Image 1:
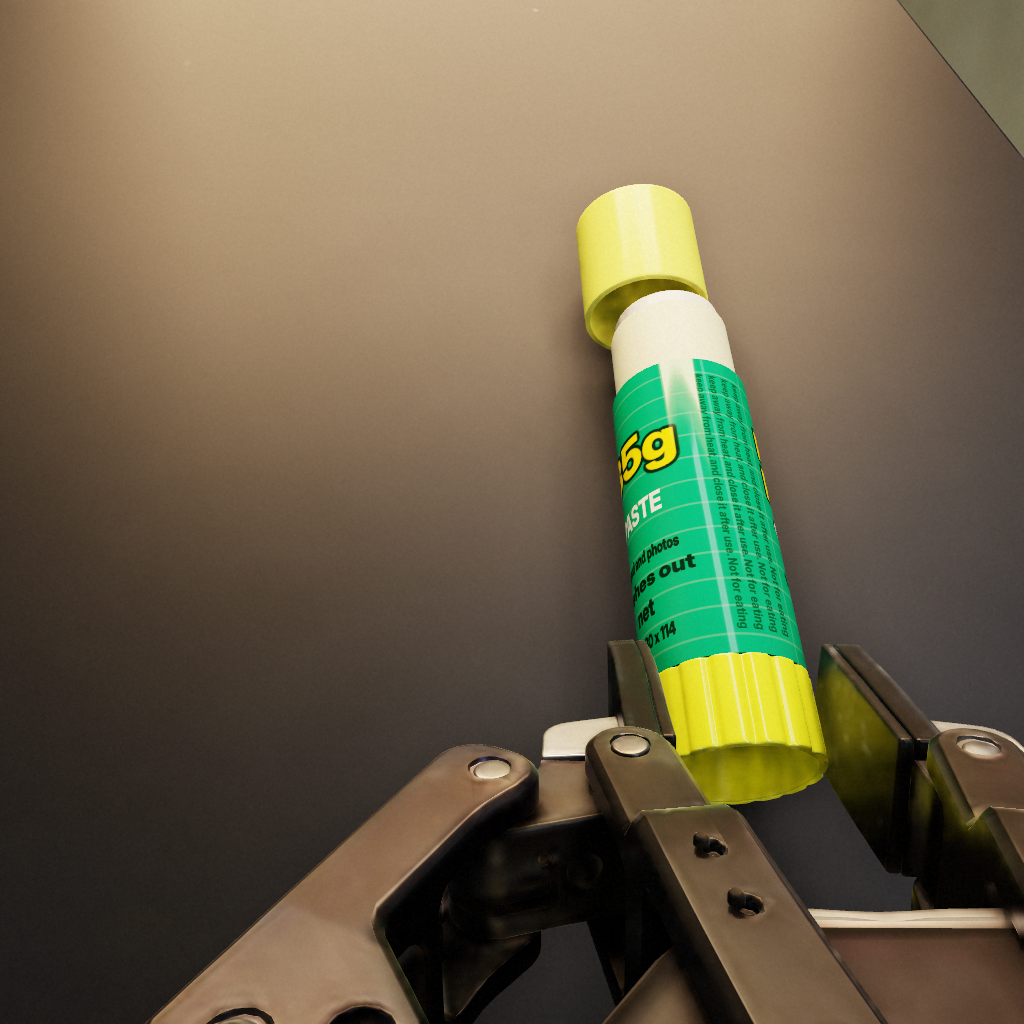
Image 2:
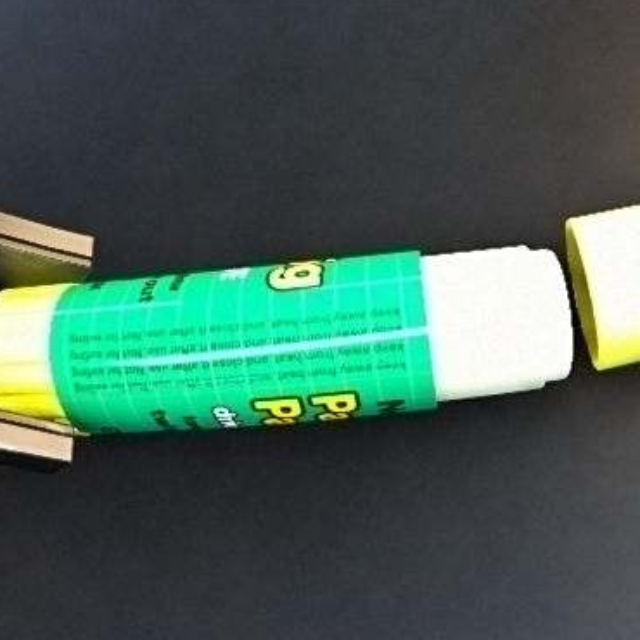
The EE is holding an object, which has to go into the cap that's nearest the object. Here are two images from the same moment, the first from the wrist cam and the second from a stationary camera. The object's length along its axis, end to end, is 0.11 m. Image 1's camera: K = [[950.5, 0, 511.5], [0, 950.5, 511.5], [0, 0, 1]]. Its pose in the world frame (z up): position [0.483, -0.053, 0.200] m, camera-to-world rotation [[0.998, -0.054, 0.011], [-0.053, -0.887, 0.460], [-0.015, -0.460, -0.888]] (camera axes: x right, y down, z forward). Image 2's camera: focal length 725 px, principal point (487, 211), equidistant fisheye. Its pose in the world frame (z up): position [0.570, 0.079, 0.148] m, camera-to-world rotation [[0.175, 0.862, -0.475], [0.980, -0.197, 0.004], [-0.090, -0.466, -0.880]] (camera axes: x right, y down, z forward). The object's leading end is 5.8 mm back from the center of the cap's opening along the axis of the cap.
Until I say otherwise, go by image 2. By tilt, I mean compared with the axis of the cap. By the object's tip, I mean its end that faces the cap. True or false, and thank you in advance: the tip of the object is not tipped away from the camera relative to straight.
False
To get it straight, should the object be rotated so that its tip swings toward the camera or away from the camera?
Toward the camera
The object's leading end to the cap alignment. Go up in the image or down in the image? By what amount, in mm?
3 mm up
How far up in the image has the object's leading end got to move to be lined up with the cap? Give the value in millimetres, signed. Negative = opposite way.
3
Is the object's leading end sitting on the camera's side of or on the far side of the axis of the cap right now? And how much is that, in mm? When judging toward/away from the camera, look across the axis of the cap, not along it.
4 mm to the camera's side
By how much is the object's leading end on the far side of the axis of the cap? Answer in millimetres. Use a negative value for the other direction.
-4
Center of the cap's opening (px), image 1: (646, 316)
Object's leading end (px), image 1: (666, 328)
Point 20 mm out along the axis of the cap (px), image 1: (656, 384)
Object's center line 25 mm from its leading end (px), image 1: (678, 406)
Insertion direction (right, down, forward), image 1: [-0.05, -0.89, 0.46]
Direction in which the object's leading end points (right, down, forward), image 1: [-0.02, -0.81, 0.58]
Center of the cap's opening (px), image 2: (582, 295)
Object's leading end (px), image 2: (557, 314)
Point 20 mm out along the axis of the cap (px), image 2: (481, 316)
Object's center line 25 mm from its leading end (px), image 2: (425, 329)
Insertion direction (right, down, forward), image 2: [0.98, -0.20, 0.00]
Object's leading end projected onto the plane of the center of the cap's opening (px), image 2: (586, 307)
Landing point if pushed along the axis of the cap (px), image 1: (662, 309)
